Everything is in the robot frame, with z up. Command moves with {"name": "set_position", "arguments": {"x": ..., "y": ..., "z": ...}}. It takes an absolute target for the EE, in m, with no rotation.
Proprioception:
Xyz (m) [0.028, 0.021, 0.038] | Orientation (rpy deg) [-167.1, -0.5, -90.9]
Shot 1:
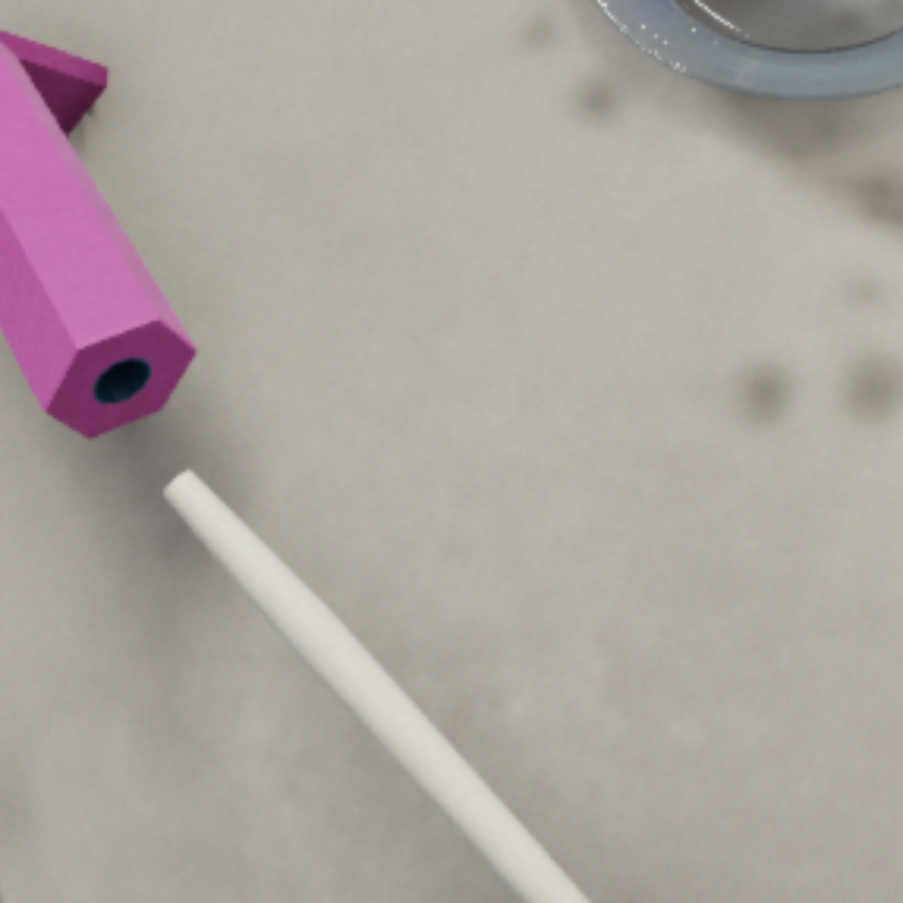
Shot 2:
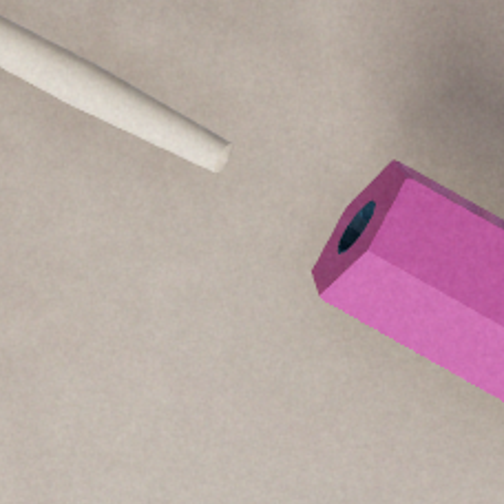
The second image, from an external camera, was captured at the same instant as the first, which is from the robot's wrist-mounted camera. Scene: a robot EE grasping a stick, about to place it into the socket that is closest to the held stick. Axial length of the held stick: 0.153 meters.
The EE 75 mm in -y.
{"name": "set_position", "arguments": {"x": 0.028, "y": -0.054, "z": 0.038}}
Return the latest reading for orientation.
[-167.1, -0.5, -90.9]
